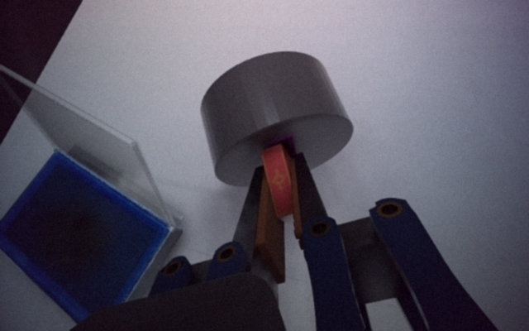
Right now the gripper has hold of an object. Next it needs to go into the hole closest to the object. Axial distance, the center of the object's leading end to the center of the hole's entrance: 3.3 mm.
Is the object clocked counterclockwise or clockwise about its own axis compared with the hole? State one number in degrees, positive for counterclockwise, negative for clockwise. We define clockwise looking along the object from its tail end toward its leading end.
8
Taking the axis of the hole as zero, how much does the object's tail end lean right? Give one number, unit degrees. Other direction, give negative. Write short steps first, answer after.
Leading end at (282, 162)
10 mm back along its center line: (287, 179)
If it were straight, that would be at (288, 179)
The difference has a component of 1.3 px left
At about 1.96 px/mm, that's 1.3 / 1.96 = 0.7 mm
Its tail end leans asin(0.7 / 10) = 4° that way, so its leading end points right
Answer: -4
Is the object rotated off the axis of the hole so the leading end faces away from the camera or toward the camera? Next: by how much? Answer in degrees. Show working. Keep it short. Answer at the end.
Leading end at (282, 162)
10 mm back along its center line: (287, 179)
If it were straight, that would be at (288, 179)
The difference has a component of 0.1 px toward the camera
At about 0.59 px/mm, that's 0.1 / 0.59 = 0.2 mm
Its tail end leans asin(0.2 / 10) = 1° that way, so its leading end points away from the camera
Answer: away, 1°
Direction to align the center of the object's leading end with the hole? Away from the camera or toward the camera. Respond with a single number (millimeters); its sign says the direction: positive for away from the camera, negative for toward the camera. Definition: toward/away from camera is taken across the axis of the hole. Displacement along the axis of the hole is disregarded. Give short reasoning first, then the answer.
Leading end at (282, 162), hole at (285, 157)
Gap along the axis ≈ 3.3 mm
Pushed straight in, it lands at (280, 156)
Its miss has a component of 2.8 px toward the camera
Scale that way ≈ 0.71 px/mm
Offset = 2.8 / 0.71 = 3.9 mm
Answer: 3.9
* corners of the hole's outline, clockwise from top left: (267, 145), (292, 136), (298, 167), (280, 174)
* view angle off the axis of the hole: 68°
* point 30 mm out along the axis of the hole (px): (303, 210)
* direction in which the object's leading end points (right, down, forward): [-0.22, -0.90, 0.38]
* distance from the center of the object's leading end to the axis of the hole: 4.5 mm
